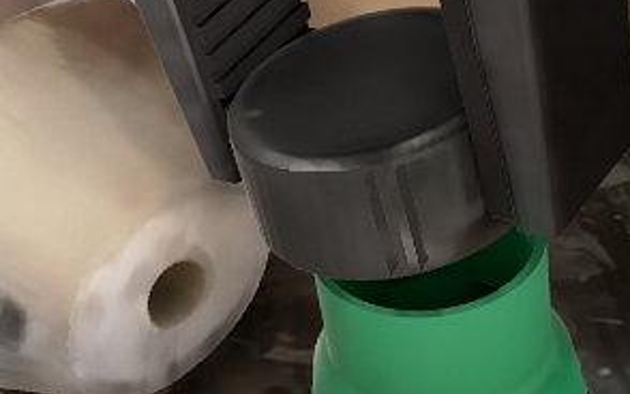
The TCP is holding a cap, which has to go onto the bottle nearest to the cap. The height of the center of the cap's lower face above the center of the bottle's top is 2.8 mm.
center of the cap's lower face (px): (394,191)
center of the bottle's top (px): (424,239)
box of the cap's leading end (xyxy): [258, 111, 544, 281]
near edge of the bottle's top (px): (435,318)
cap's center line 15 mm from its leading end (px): (369,95)
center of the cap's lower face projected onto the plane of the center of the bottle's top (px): (396,207)

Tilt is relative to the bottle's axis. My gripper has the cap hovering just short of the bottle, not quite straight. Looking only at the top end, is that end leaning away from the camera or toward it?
Away from the camera.

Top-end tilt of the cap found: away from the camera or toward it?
The top end is tilted 3° away from the camera.

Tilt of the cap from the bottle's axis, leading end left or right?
right

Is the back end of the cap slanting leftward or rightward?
It slants leftward.

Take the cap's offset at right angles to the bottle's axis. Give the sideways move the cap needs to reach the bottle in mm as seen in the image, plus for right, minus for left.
+2.8 mm

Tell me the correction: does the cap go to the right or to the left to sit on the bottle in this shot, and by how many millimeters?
To the right, 2.8 millimeters

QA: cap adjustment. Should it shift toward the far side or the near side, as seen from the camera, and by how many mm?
Near side, 7.0 mm

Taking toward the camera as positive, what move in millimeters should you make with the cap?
7.0 mm
